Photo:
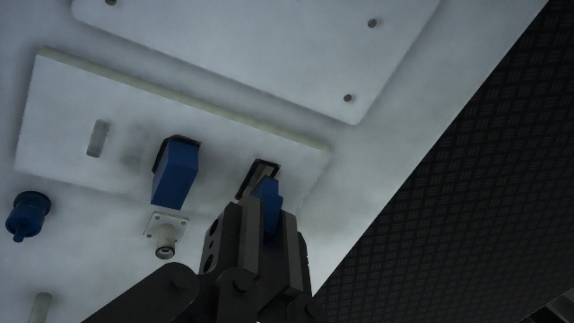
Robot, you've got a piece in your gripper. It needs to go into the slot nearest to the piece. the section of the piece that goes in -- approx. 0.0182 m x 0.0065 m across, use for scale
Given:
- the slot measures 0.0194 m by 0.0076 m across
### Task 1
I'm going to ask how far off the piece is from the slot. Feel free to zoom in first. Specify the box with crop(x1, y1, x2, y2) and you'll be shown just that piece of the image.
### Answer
crop(210, 140, 310, 240)
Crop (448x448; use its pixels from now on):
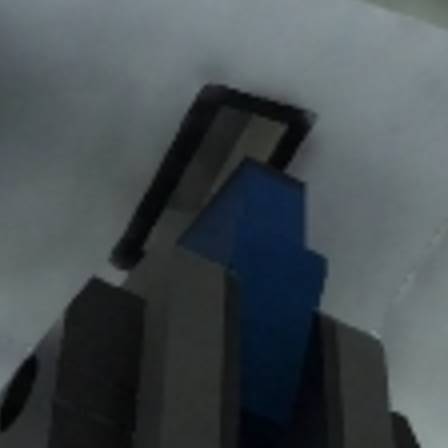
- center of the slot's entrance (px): (214, 190)
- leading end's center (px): (225, 231)
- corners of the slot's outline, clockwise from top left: (221, 104), (292, 126), (206, 271), (138, 253)
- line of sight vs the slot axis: 40°
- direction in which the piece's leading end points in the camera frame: [-0.02, -0.62, 0.78]
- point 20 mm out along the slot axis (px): (244, 332)
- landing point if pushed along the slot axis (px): (214, 178)
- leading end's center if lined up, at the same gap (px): (225, 243)
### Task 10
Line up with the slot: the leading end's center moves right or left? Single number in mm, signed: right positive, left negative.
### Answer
-0.3
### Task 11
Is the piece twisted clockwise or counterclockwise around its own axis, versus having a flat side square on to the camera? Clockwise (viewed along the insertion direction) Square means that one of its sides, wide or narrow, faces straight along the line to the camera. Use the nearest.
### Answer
clockwise
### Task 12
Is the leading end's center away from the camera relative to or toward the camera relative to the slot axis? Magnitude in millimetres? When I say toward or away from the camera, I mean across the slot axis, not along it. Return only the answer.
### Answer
toward, 1.5 mm
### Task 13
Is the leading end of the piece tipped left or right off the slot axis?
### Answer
right
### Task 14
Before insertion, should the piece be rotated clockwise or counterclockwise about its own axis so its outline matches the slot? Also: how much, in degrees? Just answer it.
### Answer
counterclockwise, 6°
